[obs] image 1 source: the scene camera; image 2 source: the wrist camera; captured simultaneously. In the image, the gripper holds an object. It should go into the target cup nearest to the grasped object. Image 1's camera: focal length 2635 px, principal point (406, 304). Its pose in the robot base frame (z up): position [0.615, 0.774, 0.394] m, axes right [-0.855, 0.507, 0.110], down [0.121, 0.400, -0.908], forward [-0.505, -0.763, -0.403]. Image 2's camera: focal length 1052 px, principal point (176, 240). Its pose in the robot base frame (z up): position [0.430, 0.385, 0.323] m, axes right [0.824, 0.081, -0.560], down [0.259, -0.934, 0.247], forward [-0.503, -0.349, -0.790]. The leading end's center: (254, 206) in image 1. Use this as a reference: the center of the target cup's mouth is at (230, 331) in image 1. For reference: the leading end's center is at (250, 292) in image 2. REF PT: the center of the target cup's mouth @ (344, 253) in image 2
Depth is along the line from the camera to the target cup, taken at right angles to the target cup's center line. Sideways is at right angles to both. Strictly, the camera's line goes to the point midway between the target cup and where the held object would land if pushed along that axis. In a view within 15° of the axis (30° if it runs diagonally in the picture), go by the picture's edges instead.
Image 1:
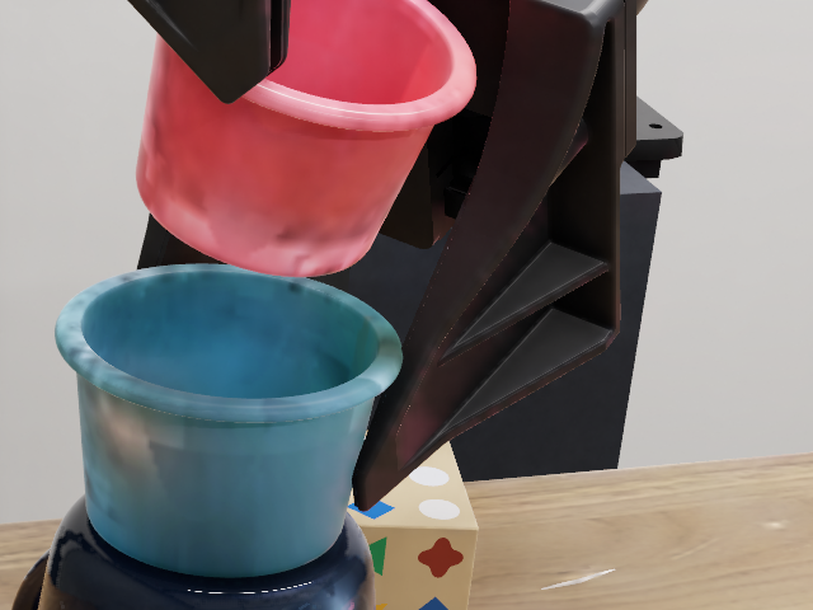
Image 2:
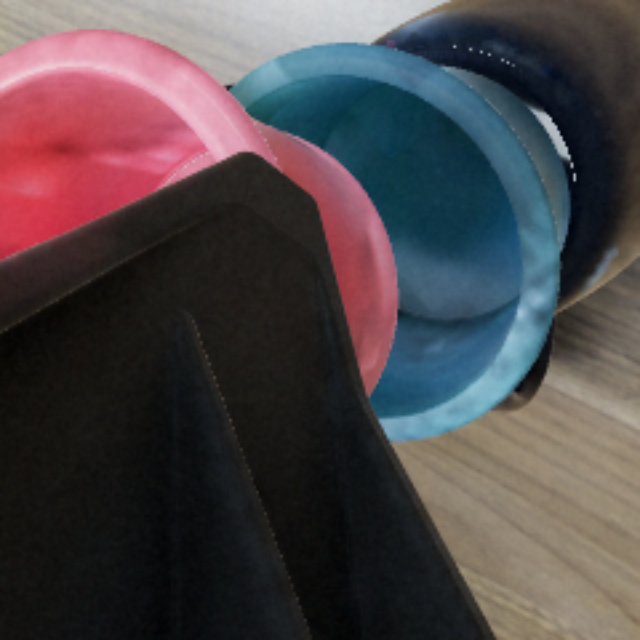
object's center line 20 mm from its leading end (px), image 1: (279, 128)
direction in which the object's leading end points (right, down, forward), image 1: [-0.30, 0.79, 0.53]
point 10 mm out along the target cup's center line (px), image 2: (319, 267)
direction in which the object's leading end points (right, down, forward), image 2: [0.59, 0.00, 0.81]
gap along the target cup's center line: 29 mm
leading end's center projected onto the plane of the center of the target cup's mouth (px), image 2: (330, 247)
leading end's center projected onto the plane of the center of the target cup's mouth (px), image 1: (242, 330)

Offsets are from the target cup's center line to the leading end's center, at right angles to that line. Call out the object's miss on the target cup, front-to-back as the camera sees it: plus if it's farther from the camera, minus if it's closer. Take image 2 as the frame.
+2 mm

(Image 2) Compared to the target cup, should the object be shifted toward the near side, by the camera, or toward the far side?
Toward the near side, 2 mm.

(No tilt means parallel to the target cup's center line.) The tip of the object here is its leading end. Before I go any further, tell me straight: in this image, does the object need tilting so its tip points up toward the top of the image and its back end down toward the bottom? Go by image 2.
Yes

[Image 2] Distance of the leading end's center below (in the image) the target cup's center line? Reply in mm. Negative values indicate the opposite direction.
-2

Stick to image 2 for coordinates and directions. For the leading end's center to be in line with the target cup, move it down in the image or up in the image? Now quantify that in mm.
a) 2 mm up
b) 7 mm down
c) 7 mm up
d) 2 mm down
d
